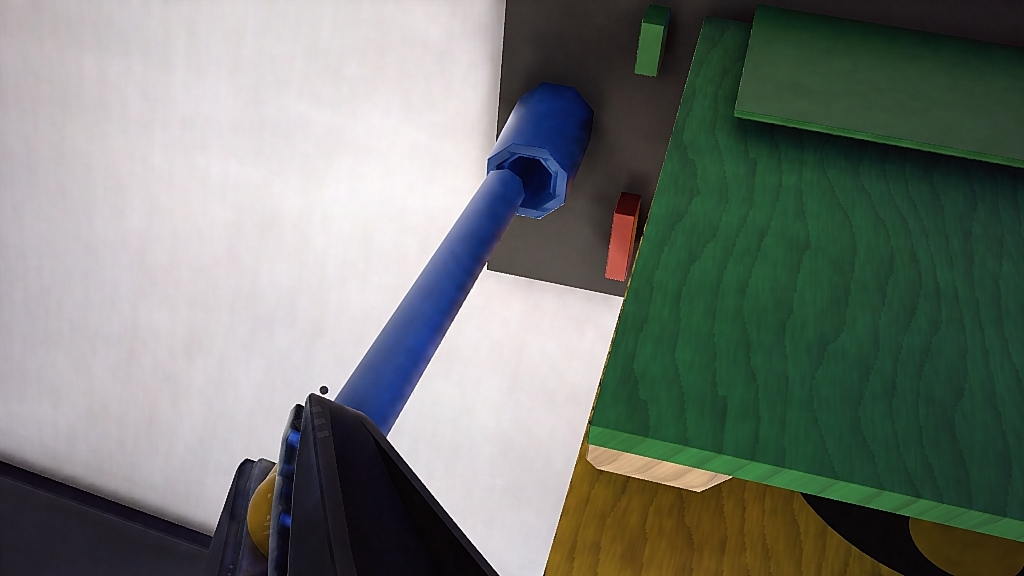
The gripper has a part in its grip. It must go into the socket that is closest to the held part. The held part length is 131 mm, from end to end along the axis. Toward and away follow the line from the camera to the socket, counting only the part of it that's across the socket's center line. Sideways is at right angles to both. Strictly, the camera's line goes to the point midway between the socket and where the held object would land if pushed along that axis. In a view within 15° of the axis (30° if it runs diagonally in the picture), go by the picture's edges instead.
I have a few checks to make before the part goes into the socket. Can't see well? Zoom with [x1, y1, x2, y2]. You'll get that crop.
[400, 100, 590, 290]
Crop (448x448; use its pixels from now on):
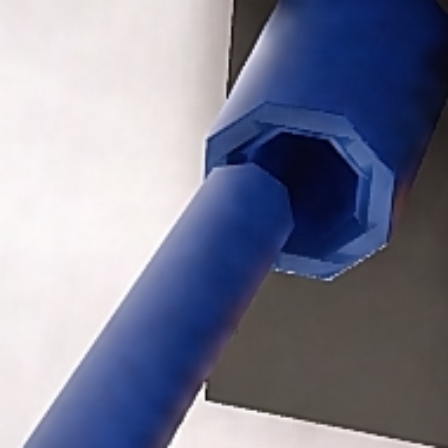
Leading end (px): (249, 201)
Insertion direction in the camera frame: [0.24, -0.57, 0.79]

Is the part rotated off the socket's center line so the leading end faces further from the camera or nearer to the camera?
Further

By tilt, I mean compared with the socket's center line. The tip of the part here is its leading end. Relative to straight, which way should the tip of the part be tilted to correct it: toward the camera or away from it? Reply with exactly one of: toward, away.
toward
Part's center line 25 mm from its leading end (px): (187, 299)
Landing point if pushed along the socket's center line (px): (257, 185)
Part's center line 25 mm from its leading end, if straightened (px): (178, 349)
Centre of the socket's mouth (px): (297, 192)
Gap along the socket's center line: 2.9 mm

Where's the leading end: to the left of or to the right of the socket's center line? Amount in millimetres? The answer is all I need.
3.6 mm left

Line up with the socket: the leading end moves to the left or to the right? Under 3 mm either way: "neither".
Right
